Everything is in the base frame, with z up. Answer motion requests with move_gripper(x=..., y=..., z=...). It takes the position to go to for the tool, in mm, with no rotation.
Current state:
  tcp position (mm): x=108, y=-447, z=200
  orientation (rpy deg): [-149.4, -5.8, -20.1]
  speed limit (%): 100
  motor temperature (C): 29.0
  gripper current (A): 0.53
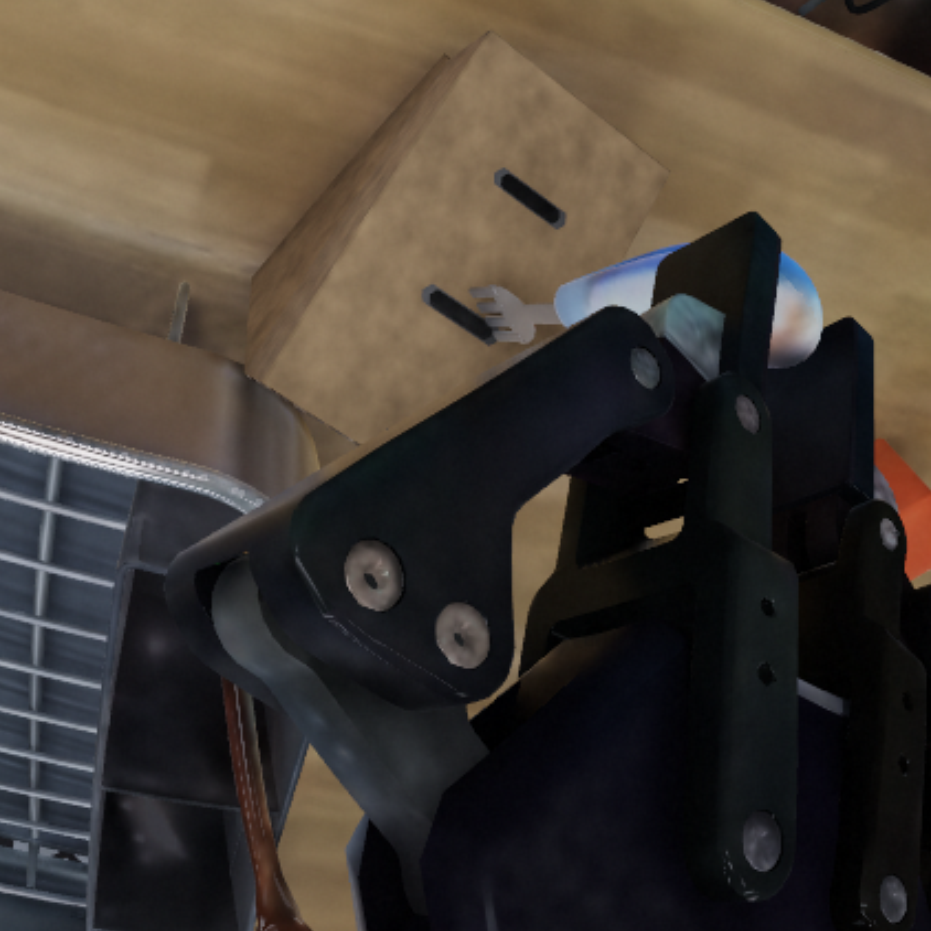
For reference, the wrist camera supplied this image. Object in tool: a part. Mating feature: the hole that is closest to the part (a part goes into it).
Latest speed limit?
100%
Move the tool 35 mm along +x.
move_gripper(x=143, y=-447, z=200)
